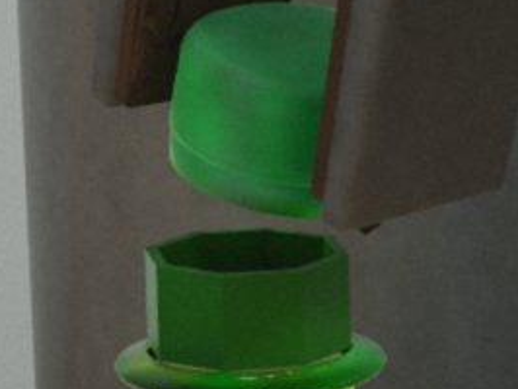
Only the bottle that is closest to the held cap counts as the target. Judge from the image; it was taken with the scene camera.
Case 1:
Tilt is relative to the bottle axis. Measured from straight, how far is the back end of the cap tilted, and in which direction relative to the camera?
11.4°, toward the camera
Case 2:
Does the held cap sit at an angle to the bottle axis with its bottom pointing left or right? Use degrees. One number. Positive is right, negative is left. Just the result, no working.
-8.7
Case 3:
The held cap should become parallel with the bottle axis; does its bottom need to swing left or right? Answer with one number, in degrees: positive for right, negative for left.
8.7
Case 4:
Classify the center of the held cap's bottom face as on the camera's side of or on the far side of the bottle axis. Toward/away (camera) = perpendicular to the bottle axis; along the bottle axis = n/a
Camera's side
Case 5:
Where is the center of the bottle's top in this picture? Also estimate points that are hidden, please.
(246, 250)
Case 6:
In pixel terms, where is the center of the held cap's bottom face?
(292, 166)
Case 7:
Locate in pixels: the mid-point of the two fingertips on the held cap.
(294, 138)
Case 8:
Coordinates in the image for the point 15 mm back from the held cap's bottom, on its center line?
(309, 48)
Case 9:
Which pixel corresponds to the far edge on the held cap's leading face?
(294, 117)
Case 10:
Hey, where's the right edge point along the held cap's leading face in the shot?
(416, 179)
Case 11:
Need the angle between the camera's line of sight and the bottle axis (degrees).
76.3°
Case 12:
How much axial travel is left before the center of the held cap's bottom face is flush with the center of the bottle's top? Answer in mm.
11.2 mm
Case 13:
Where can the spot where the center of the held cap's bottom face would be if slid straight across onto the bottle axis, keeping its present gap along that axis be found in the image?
(243, 158)
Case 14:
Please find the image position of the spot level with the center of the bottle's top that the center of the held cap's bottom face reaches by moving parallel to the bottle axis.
(295, 259)
